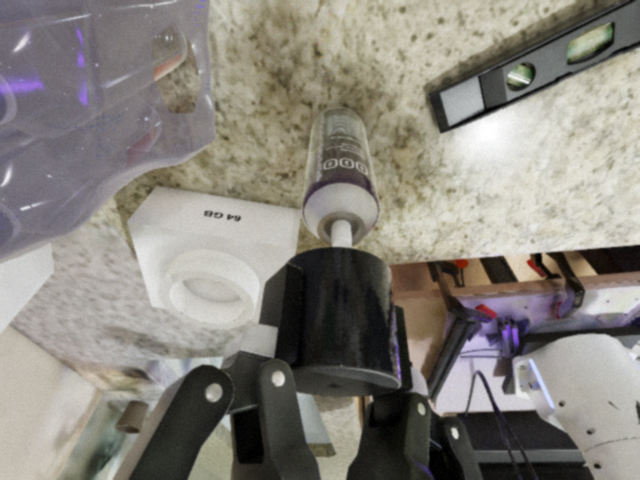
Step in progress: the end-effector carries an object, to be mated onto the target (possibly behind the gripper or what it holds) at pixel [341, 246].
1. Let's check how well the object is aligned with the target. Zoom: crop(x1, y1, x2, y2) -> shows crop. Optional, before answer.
crop(250, 200, 440, 390)
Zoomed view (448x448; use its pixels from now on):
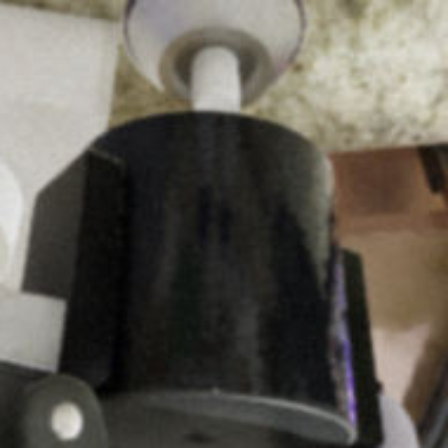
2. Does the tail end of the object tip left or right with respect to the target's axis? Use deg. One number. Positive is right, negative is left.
-1.3
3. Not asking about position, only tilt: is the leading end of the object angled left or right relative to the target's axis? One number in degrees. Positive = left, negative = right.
-1.3
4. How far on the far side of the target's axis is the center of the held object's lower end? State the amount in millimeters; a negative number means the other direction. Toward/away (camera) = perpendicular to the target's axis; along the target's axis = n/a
-9.7
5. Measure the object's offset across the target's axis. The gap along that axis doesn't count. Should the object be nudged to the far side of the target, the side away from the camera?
Yes
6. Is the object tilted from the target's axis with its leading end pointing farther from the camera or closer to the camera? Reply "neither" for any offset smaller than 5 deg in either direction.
closer
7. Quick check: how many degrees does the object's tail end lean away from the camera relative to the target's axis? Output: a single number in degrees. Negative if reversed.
12.6
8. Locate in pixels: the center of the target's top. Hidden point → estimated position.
(216, 108)
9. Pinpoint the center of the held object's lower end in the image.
(203, 183)
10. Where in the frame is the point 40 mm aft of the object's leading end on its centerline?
(199, 389)
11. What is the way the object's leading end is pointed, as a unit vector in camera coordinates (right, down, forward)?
[0.05, -0.81, 0.59]
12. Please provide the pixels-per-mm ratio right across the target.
4.1
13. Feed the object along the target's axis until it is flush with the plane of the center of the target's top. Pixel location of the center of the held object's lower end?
(202, 78)
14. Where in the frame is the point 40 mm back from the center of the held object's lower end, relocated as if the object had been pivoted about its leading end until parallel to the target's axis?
(204, 368)
